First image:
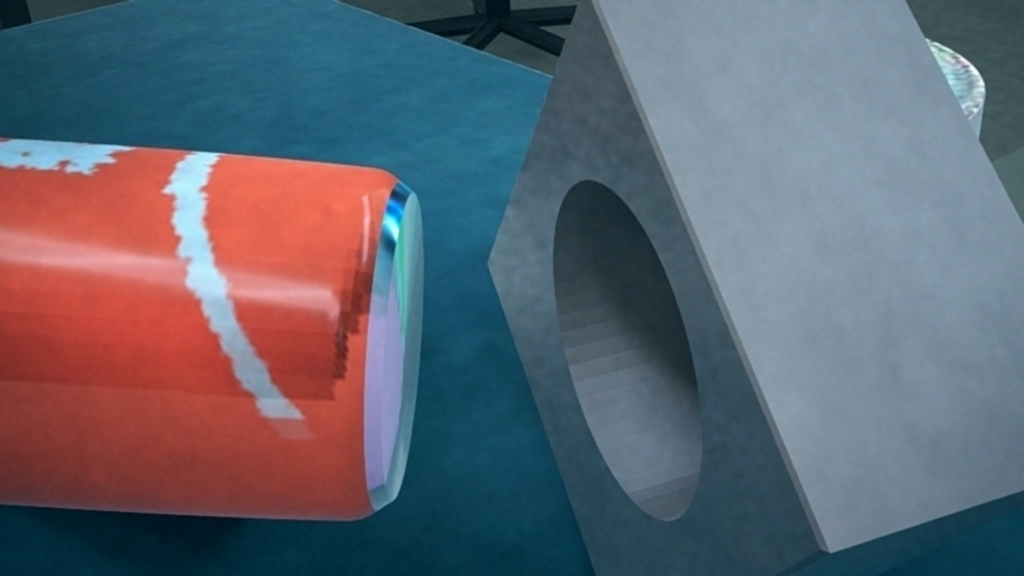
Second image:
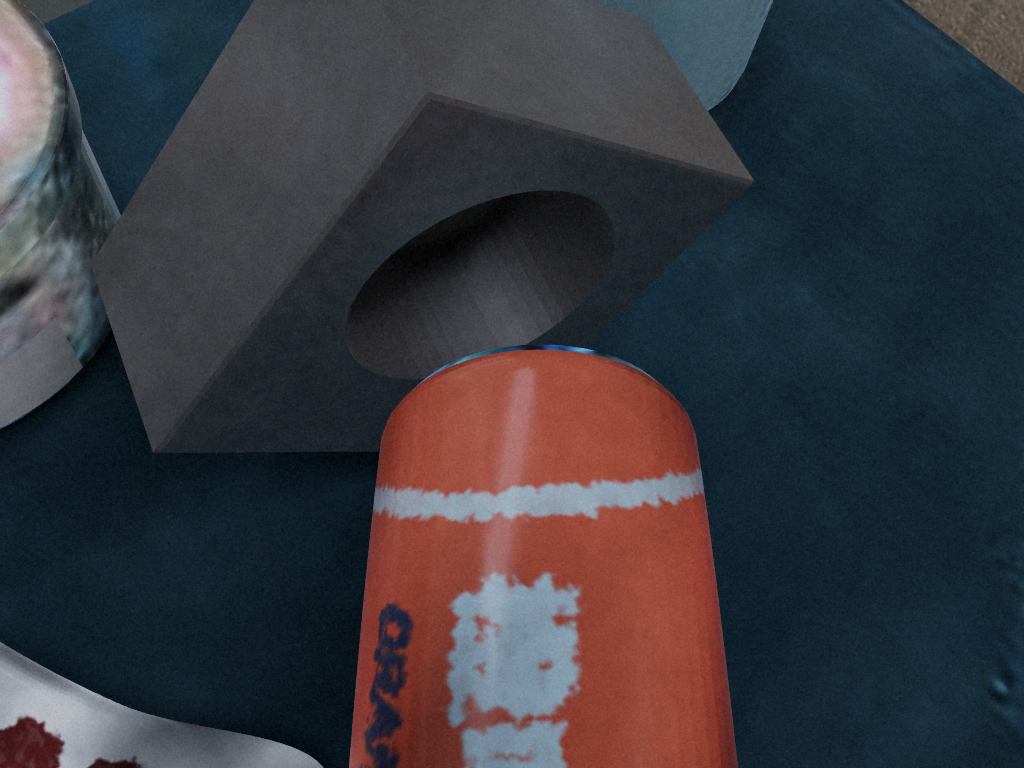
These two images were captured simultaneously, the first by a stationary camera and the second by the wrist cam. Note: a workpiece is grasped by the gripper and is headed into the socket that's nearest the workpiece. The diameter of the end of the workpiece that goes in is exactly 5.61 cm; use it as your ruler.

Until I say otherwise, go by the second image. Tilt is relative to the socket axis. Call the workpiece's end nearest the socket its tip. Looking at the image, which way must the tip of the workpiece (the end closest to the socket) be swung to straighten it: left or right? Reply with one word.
left

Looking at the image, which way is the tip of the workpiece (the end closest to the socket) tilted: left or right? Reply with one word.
right

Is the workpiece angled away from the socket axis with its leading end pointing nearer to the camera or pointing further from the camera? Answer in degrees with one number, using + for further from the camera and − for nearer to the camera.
12

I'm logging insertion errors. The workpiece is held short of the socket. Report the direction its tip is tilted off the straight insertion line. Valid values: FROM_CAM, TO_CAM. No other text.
FROM_CAM

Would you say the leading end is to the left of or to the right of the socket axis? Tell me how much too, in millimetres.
2.2 mm left

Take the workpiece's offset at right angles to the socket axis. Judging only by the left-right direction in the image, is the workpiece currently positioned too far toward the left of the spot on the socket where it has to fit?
Yes

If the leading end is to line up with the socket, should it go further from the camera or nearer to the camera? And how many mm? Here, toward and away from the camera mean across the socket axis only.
8.9 mm further

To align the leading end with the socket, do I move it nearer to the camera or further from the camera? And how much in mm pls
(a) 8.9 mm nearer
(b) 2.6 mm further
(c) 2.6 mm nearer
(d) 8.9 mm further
d
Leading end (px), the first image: (404, 345)
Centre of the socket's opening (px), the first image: (619, 350)
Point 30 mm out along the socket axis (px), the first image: (444, 396)
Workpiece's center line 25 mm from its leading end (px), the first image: (245, 335)
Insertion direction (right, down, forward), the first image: [0.93, -0.22, 0.28]
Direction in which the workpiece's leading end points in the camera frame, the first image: [1.00, 0.06, -0.03]
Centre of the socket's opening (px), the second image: (483, 291)
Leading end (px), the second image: (538, 425)
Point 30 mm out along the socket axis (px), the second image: (547, 417)
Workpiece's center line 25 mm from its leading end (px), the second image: (539, 553)
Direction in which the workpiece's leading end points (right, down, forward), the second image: [0.00, -0.82, 0.57]
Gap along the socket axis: 34.4 mm
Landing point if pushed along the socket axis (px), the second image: (462, 275)
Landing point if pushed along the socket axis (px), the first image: (606, 296)
